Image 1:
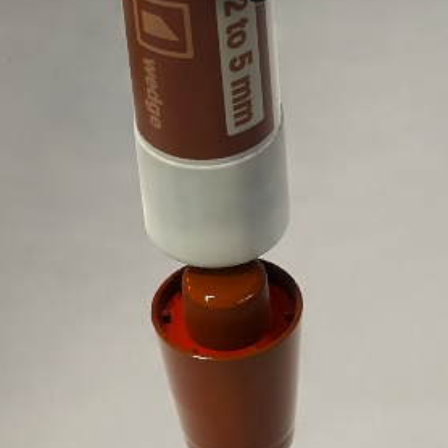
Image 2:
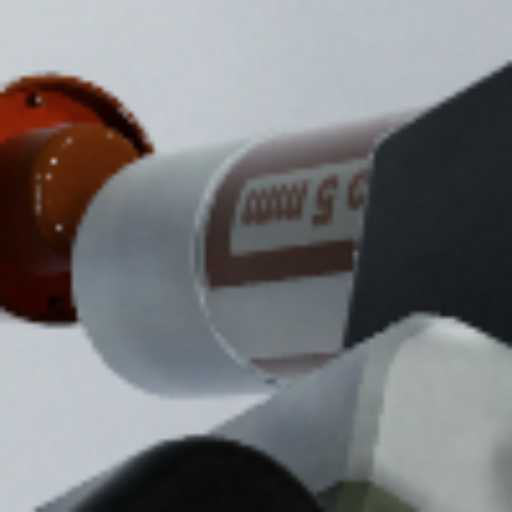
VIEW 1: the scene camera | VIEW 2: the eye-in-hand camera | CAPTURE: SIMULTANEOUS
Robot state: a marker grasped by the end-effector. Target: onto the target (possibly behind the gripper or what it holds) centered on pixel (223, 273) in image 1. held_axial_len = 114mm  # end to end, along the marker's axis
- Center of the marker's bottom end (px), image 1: [218, 218]
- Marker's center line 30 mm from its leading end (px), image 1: [200, 29]
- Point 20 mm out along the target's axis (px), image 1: [209, 148]
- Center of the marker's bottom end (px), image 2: [177, 275]
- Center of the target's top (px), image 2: [97, 192]
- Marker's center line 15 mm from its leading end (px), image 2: [293, 260]
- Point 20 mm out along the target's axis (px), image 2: [253, 163]
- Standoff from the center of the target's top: 1 mm
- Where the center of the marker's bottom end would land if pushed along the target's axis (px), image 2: [166, 277]
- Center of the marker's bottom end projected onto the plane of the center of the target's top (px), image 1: [218, 227]

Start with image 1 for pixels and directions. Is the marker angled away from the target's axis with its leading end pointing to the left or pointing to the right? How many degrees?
Left, 1°

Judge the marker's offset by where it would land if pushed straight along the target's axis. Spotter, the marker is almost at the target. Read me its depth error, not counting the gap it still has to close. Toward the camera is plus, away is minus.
-8 mm

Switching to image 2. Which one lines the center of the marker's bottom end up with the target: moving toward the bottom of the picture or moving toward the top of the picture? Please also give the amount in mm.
Up, 7 mm

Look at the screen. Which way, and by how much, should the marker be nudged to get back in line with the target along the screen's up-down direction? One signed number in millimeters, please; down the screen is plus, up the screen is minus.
-7 mm
